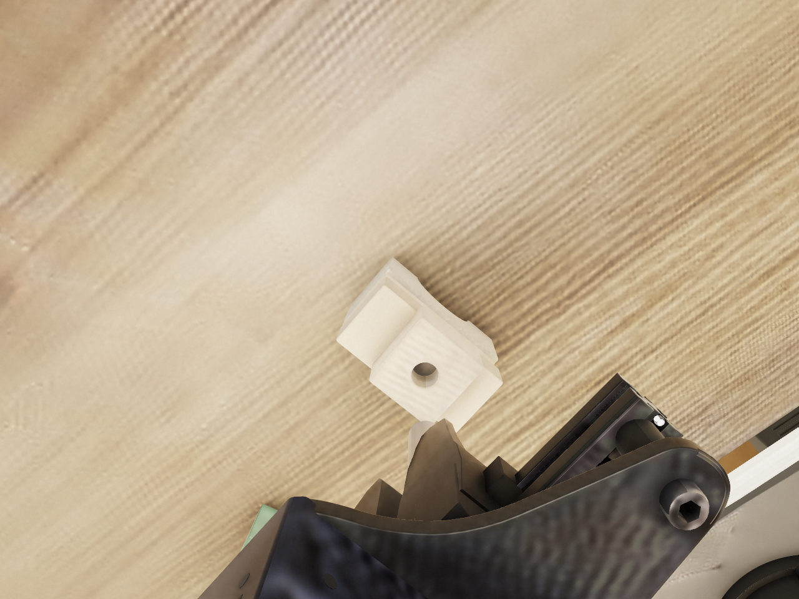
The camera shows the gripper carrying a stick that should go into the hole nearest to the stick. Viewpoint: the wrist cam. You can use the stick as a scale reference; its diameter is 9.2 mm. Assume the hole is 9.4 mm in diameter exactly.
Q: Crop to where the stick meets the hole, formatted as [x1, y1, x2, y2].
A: [310, 310, 490, 490]
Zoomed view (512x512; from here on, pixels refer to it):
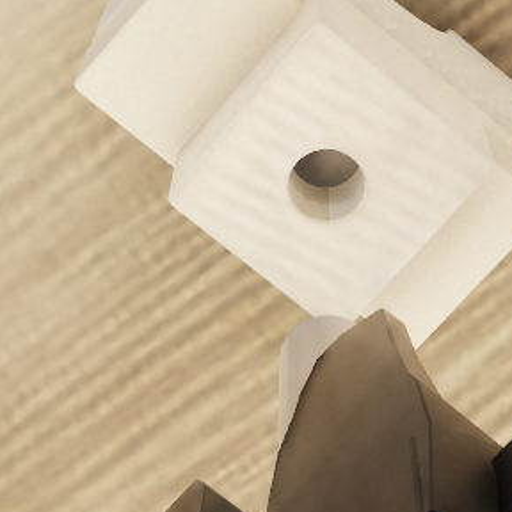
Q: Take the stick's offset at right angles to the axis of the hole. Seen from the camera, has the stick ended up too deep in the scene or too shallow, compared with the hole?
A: Too shallow
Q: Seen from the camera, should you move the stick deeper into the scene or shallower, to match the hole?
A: Deeper
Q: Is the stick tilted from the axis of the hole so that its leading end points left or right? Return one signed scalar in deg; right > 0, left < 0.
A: -0.6
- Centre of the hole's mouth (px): [326, 187]
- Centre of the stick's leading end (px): [328, 358]
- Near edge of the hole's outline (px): [325, 150]
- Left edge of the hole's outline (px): [287, 188]
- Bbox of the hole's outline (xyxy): [287, 150, 365, 223]
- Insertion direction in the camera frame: [0.03, -0.24, 0.97]
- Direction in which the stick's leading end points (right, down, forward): [0.02, -0.24, 0.97]
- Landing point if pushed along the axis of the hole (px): [324, 152]
